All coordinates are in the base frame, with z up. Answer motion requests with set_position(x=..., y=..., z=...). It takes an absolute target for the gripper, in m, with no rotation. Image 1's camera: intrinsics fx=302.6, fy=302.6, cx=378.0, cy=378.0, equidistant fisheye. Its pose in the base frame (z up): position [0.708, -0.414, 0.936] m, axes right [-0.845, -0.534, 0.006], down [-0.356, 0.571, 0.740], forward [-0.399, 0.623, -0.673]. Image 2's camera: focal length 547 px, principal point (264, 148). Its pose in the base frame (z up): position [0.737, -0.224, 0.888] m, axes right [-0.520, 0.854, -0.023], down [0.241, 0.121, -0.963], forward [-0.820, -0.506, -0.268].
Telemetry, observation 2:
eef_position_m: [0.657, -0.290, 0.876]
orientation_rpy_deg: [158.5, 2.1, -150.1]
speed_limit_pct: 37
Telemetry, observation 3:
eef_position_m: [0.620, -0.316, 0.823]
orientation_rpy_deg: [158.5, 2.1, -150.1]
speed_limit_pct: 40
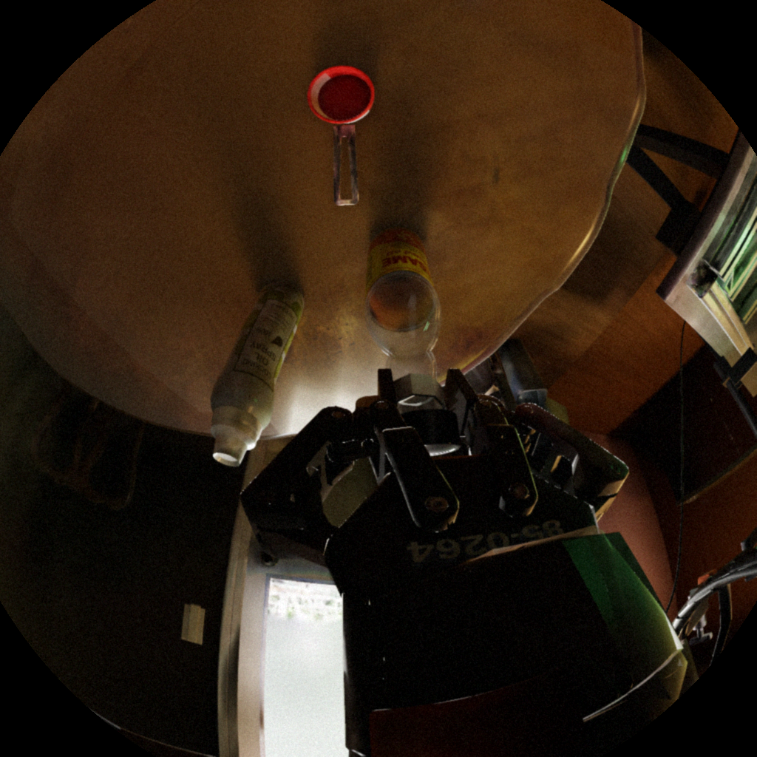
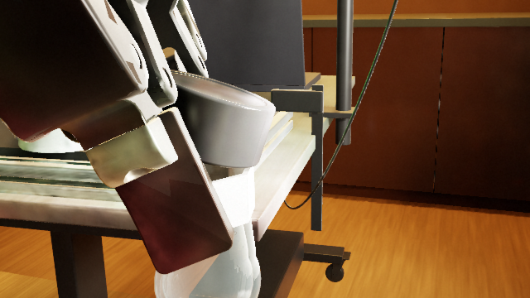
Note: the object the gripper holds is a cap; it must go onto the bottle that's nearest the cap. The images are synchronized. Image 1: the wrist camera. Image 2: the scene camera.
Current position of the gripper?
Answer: [0.620, -0.316, 0.823]
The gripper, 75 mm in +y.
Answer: set_position(x=0.620, y=-0.241, z=0.823)
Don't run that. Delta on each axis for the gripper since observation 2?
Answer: [-0.037, -0.026, -0.053]
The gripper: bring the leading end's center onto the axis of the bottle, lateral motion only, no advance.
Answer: set_position(x=0.622, y=-0.314, z=0.823)
